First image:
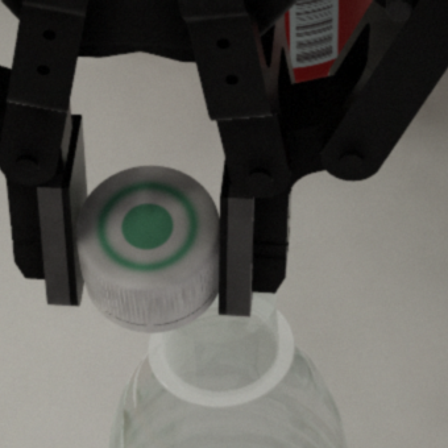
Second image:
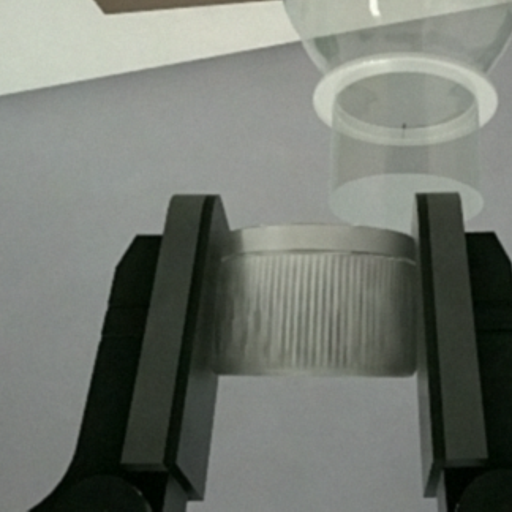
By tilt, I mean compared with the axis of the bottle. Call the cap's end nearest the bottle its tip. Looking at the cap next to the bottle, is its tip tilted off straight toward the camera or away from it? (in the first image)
Its tip is tilted off away from the camera.

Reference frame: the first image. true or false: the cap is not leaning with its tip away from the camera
false

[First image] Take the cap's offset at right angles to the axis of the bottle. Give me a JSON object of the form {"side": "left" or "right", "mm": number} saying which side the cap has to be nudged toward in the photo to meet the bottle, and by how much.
{"side": "right", "mm": 13.2}

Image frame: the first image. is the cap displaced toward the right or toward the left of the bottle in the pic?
toward the left

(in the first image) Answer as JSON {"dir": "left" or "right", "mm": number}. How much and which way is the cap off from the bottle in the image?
{"dir": "left", "mm": 13.2}

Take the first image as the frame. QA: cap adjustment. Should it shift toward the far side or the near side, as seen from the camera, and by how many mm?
Near side, 3.2 mm

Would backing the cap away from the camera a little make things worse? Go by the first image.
Yes

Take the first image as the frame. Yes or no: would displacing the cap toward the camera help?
Yes
